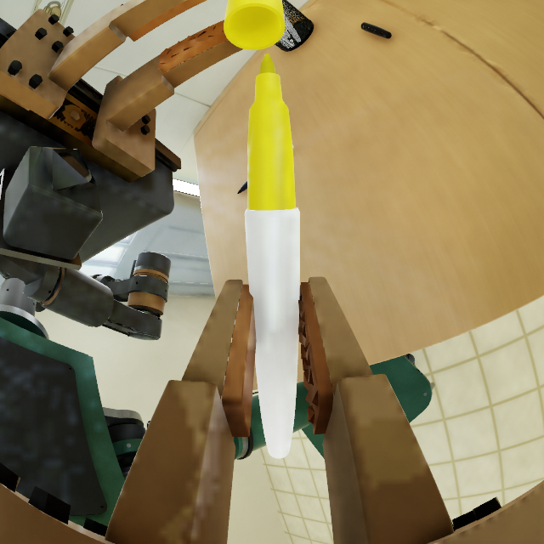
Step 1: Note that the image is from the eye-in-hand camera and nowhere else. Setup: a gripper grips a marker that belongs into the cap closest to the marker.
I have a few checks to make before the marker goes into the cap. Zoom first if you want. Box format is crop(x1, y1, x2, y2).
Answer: crop(160, 0, 350, 190)
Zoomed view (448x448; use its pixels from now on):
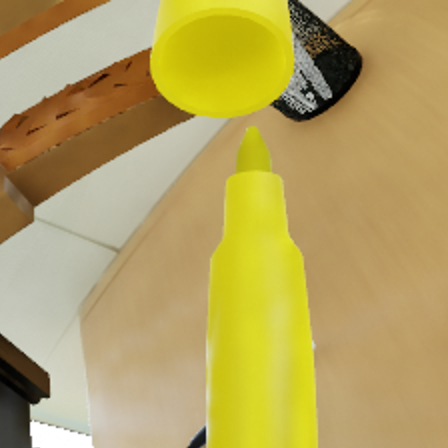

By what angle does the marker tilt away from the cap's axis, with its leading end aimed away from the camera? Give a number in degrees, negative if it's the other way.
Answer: -29

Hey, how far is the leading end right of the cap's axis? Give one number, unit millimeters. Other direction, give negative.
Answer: 2.7

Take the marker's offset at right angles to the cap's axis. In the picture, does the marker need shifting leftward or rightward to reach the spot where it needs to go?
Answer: It needs shifting leftward.

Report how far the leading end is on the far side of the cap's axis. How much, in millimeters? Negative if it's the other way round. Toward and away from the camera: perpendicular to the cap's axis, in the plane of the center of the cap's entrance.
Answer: 5.7

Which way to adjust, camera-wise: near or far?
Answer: Near.
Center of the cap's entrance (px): (222, 65)
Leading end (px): (252, 128)
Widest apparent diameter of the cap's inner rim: 126 px
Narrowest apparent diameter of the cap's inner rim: 97 px
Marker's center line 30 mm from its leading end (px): (261, 425)
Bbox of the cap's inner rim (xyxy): [158, 14, 285, 111]
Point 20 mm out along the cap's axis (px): (220, 184)
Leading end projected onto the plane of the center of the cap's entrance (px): (251, 110)
